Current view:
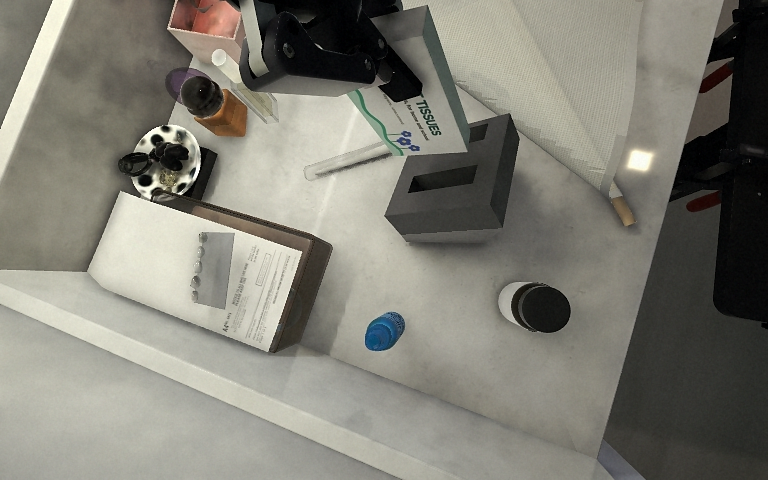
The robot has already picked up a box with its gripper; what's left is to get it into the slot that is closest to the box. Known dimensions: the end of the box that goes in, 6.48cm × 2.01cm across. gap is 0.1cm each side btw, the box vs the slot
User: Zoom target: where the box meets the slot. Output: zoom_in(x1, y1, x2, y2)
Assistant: zoom_in(360, 10, 540, 190)
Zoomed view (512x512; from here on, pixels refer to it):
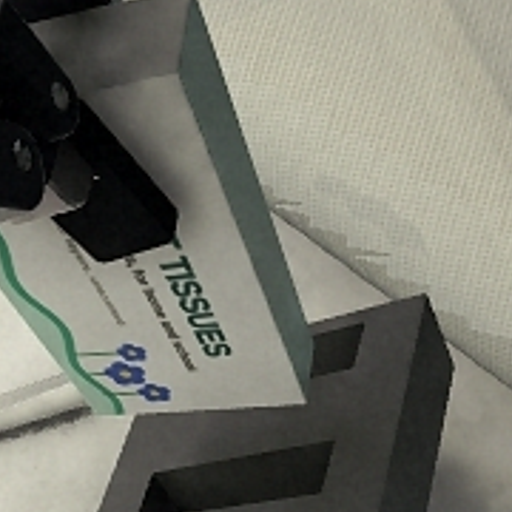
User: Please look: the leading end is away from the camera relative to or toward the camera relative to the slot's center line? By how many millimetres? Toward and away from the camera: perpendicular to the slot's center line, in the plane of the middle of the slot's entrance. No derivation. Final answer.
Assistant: 1 mm away
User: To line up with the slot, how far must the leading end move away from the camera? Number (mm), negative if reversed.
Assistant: -1
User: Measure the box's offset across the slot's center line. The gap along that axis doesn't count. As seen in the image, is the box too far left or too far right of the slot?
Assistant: Too far right
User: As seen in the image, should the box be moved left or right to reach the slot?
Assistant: Left
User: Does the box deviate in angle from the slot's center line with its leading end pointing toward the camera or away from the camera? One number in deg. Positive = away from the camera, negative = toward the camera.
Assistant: 22.0
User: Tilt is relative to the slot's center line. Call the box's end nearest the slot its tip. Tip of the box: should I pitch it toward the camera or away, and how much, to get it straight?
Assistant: Toward, 22.0°
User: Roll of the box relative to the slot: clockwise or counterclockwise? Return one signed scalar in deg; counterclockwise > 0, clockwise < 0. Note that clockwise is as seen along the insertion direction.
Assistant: 0.4
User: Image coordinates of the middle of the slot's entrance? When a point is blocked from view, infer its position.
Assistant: (230, 482)
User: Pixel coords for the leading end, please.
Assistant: (201, 381)
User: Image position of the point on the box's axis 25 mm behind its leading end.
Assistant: (176, 334)
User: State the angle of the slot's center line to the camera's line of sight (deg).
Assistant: 51.9
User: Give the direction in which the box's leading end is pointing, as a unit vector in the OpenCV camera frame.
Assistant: [0.40, 0.28, 0.87]
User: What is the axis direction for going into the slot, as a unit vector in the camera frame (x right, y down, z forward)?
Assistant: [0.53, 0.55, 0.64]
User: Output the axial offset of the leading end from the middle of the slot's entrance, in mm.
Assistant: 37
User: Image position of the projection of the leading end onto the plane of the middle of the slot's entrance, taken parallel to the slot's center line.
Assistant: (252, 464)
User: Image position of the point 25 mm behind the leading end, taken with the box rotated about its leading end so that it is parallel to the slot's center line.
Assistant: (162, 316)
